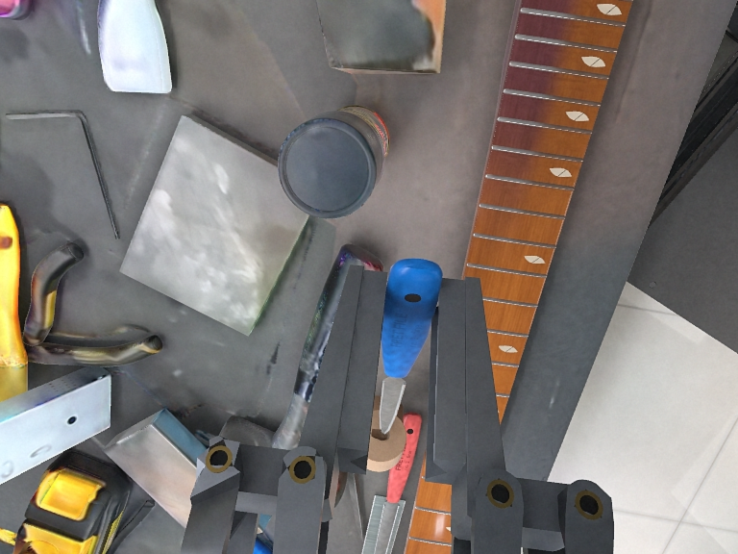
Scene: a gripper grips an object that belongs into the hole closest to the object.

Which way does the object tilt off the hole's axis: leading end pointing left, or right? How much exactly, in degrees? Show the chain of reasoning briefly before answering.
Leading end at (384, 433)
50 mm back along its center line: (388, 411)
If it were straight, that would be at (390, 403)
The difference has a component of 0.1 px left
At about 1.82 px/mm, that's 0.1 / 1.82 = 0.1 mm
Its rear end leans asin(0.1 / 50) = 0° that way
So: 0 deg

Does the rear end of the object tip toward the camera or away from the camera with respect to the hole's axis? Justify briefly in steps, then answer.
Leading end at (384, 433)
50 mm back along its center line: (388, 411)
If it were straight, that would be at (390, 403)
The difference has a component of 7.6 px toward the camera
At about 1.74 px/mm, that's 7.6 / 1.74 = 4.4 mm
Its rear end leans asin(4.4 / 50) = 5° that way, so its leading end points away from the camera
So: Toward

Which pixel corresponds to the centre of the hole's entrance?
(380, 435)

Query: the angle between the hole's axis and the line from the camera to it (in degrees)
18 deg

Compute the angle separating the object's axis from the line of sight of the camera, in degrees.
14 deg

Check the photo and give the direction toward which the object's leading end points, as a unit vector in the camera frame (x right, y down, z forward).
[-0.02, 0.52, 0.85]

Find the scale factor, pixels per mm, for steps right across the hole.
1.6

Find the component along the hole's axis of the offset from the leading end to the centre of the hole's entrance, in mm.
4.8 mm

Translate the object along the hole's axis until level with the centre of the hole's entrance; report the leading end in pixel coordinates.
(383, 435)
